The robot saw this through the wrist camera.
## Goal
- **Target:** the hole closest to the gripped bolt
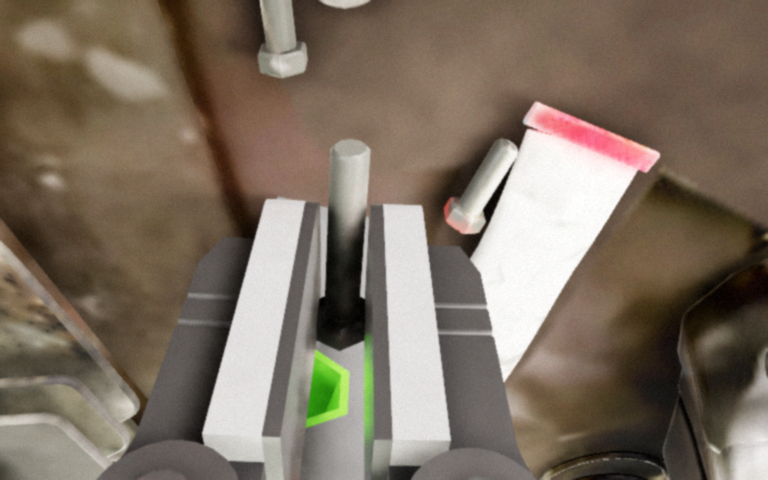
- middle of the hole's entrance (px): (305, 385)
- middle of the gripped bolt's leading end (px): (340, 331)
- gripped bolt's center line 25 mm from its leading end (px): (346, 182)
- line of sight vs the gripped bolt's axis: 48°
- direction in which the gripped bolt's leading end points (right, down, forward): [-0.07, 0.84, 0.55]
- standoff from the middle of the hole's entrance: 14.5 mm
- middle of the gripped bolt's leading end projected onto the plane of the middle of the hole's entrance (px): (319, 387)
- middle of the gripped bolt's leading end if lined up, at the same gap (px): (325, 328)
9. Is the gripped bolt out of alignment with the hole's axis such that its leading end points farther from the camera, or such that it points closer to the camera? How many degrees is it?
closer, 5°
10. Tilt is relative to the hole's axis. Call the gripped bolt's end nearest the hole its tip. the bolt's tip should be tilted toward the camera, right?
no
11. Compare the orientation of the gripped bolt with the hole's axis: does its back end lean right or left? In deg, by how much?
left, 14°
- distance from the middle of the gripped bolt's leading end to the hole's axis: 2.2 mm
